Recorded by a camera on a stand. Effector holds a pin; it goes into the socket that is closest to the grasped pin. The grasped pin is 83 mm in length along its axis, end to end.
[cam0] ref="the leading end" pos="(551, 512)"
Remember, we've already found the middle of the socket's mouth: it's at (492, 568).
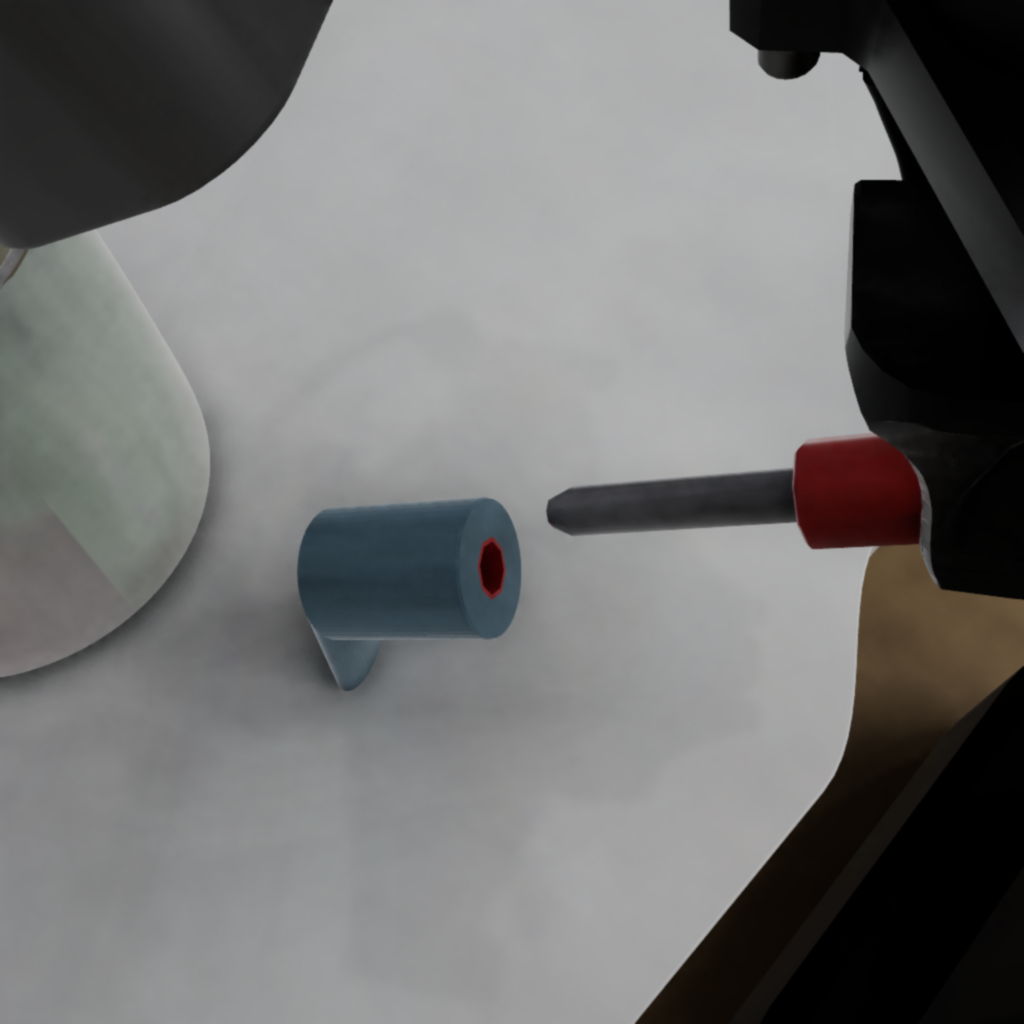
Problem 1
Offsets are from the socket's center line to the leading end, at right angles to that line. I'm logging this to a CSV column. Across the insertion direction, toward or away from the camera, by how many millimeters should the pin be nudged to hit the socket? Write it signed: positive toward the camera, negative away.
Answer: 1.3
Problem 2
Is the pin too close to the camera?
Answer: No.
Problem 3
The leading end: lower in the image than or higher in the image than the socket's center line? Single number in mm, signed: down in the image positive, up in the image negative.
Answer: -9.3
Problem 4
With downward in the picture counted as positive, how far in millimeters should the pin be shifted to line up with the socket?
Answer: +9.3 mm
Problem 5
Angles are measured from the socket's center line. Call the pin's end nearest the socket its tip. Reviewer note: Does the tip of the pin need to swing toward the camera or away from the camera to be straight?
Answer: The tip needs to swing 3° toward the camera.
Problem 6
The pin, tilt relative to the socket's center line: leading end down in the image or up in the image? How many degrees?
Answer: down, 1 degree
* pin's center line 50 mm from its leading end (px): (848, 490)
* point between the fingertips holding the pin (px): (994, 502)
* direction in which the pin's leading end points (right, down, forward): [-0.88, 0.07, 0.46]
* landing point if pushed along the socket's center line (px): (493, 516)
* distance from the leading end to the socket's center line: 9.3 mm
